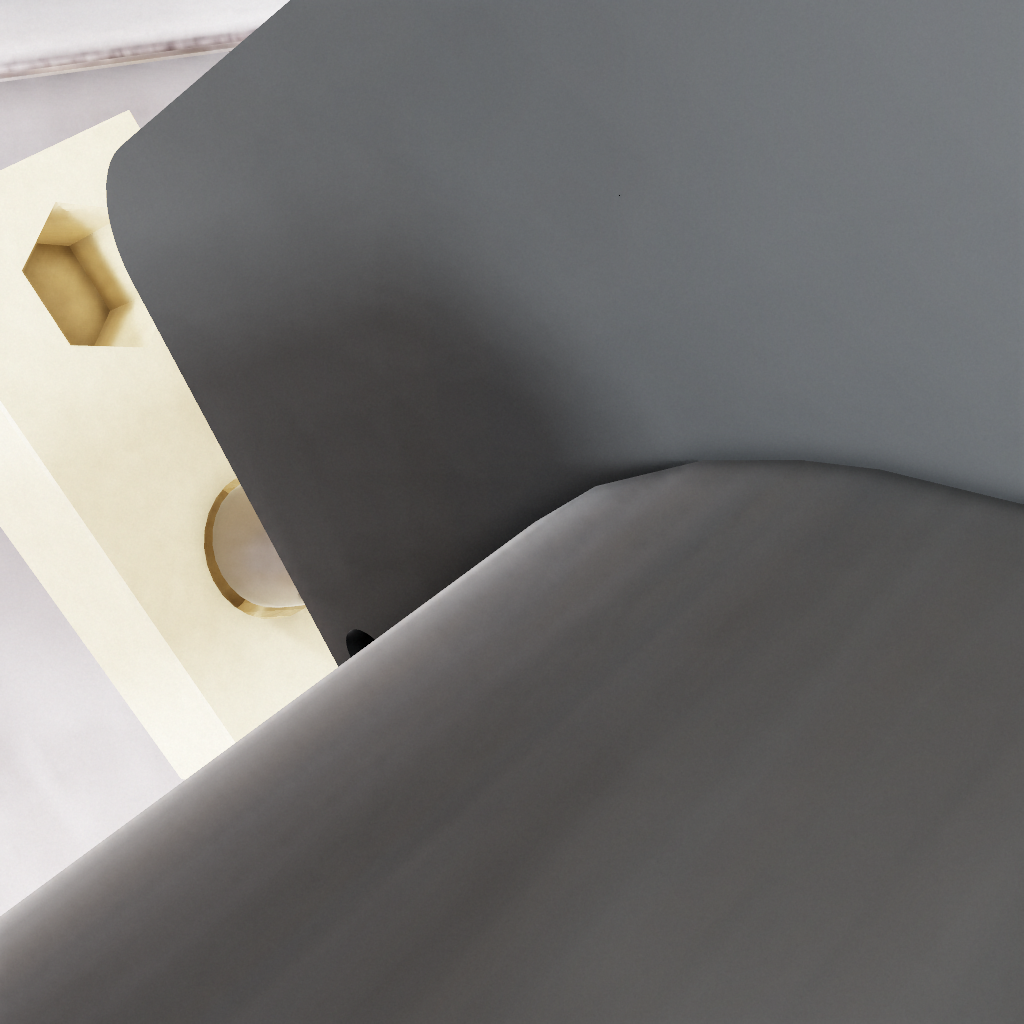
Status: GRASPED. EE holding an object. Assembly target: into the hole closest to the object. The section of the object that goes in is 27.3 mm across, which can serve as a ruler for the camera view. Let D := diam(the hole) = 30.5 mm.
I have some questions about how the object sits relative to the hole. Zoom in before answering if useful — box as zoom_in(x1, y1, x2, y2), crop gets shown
zoom_in(130, 390, 420, 680)
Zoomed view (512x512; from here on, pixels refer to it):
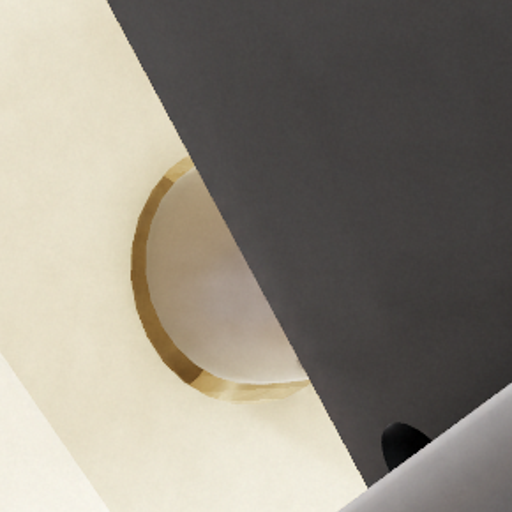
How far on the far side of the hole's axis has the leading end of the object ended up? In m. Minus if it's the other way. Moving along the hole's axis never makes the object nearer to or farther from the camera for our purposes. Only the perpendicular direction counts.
-0.0018
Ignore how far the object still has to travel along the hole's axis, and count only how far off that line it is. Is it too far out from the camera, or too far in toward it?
Too far in toward the camera, 1.8 mm.
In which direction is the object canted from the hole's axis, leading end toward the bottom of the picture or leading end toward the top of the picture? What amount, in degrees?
3° down
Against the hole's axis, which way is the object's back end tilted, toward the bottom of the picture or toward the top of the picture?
Up
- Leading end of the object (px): (243,269)
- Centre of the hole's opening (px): (249,271)
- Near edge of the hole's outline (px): (131,286)
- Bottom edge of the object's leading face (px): (260,384)
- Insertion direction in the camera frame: [-0.69, 0.09, 0.72]
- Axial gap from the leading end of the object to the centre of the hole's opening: 0.0015 m
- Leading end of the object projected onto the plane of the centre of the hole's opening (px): (235,270)
